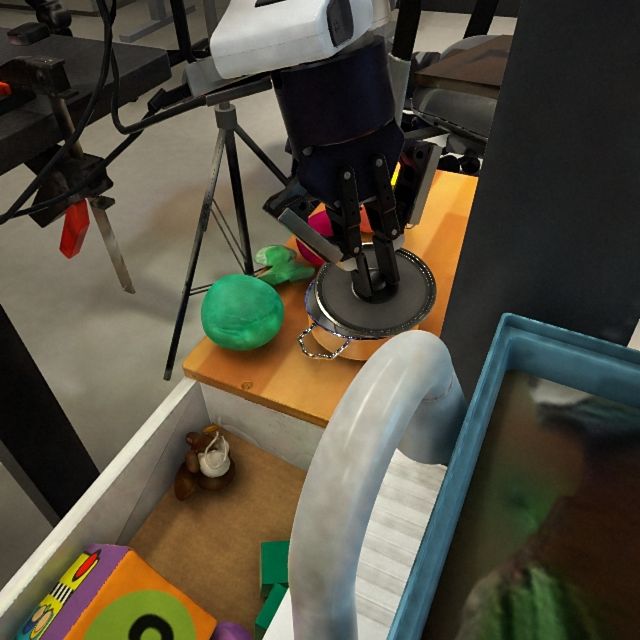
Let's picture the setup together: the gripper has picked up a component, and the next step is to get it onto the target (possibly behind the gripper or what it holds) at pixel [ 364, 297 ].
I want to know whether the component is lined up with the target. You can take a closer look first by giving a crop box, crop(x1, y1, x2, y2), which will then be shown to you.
crop(240, 140, 500, 400)
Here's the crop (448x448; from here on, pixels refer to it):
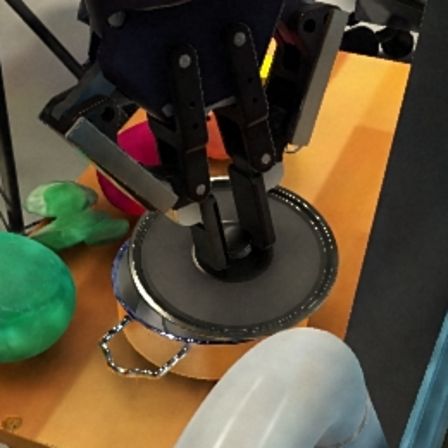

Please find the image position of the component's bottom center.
(232, 255)

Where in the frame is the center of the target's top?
(213, 271)

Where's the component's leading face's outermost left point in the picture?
(128, 251)

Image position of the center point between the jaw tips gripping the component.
(234, 249)

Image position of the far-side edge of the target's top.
(216, 209)

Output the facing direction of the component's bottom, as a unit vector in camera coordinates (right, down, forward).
[0.04, 0.59, 0.81]

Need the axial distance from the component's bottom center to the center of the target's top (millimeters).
11.5 mm

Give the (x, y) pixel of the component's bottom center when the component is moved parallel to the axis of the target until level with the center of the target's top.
(231, 274)

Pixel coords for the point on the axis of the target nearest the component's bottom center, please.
(214, 253)

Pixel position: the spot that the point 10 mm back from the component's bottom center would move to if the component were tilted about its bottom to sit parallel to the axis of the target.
(233, 239)

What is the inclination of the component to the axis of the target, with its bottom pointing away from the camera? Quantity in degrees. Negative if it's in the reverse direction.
11
